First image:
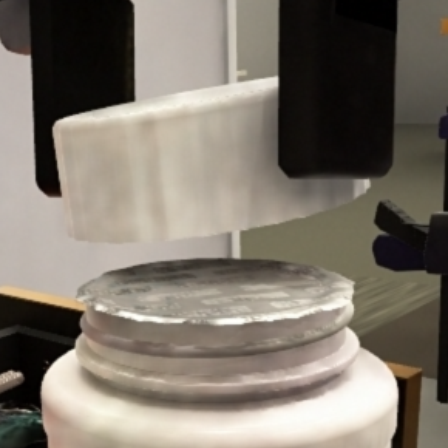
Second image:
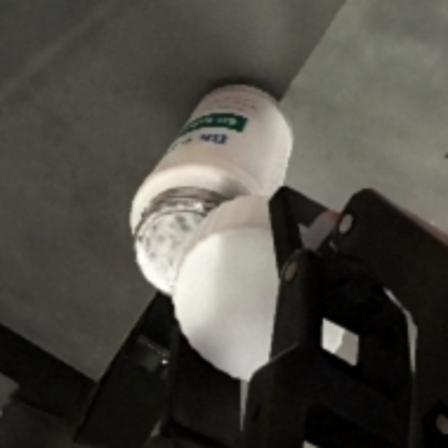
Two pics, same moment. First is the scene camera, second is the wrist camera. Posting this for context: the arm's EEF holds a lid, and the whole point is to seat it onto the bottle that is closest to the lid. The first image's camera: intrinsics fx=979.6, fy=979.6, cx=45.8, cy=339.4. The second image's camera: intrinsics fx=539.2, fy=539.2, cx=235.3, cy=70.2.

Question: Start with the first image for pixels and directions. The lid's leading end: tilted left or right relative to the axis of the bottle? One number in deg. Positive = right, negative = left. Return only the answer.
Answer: 7
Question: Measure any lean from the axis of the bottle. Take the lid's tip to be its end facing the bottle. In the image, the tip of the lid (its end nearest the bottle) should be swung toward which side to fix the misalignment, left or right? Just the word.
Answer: left
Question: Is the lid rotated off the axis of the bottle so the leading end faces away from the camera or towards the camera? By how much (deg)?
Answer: Towards, 1 degree
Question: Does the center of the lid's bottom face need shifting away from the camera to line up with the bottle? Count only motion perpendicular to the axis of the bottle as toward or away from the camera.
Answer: No
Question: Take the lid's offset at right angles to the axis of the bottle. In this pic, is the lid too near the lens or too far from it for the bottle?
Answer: Too far
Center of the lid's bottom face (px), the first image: (213, 208)
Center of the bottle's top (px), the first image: (213, 283)
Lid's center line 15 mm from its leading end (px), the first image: (201, 121)
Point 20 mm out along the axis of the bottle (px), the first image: (212, 146)
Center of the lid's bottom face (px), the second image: (266, 270)
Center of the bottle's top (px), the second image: (188, 254)
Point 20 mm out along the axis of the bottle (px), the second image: (170, 295)
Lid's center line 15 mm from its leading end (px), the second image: (259, 298)
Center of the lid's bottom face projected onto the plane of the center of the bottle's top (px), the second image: (268, 257)
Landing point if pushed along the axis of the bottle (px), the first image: (214, 245)
